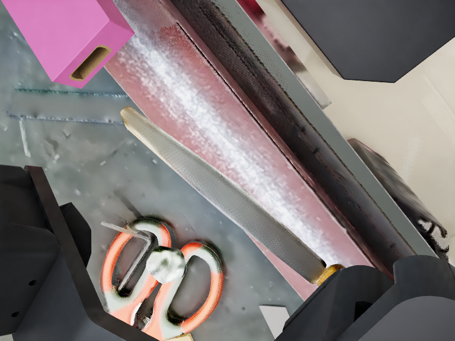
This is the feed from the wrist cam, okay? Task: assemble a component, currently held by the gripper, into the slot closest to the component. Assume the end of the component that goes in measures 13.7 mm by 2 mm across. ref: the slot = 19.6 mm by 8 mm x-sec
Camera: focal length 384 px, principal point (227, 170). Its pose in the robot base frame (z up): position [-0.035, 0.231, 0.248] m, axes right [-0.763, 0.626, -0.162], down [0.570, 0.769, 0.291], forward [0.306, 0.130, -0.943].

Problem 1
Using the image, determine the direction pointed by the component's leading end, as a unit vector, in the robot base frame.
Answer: [0.28, -0.94, -0.22]

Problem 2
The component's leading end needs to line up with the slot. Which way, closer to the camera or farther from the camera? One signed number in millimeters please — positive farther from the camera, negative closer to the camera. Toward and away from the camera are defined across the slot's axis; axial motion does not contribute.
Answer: -2

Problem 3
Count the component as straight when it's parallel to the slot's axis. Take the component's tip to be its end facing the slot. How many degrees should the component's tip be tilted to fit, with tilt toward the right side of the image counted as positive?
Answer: 15.8°

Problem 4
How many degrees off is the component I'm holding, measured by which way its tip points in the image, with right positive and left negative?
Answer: -15.8°

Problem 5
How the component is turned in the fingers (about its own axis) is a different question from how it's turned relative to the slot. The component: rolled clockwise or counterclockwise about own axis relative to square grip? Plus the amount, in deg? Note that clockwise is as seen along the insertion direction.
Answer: 16.3° counterclockwise

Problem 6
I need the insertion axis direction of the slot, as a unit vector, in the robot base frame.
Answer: [0.03, -0.95, -0.32]

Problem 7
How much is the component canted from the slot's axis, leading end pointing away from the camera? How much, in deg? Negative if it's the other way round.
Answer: 1.5

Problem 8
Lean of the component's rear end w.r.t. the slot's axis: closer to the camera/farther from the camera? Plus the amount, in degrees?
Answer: 1.5° closer

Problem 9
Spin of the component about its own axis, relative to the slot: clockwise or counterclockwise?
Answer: counterclockwise

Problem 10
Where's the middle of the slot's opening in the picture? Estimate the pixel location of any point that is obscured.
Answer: (90, 63)

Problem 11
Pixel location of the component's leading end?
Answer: (121, 109)

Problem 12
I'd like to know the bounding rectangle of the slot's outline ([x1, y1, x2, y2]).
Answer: [69, 45, 110, 80]

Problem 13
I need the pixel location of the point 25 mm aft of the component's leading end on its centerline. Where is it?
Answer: (164, 145)

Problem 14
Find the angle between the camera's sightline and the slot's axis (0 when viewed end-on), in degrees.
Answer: 55.9

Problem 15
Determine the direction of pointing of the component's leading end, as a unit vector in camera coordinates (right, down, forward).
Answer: [-0.77, -0.62, 0.17]

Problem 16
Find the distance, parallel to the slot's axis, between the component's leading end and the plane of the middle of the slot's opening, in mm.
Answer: 25 mm

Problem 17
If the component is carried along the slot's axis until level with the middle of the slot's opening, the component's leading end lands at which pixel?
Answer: (92, 65)

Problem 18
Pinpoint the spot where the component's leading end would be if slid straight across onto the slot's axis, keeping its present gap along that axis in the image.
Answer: (119, 108)

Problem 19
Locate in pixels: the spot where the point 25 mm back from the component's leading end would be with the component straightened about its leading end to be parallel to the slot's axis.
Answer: (151, 156)
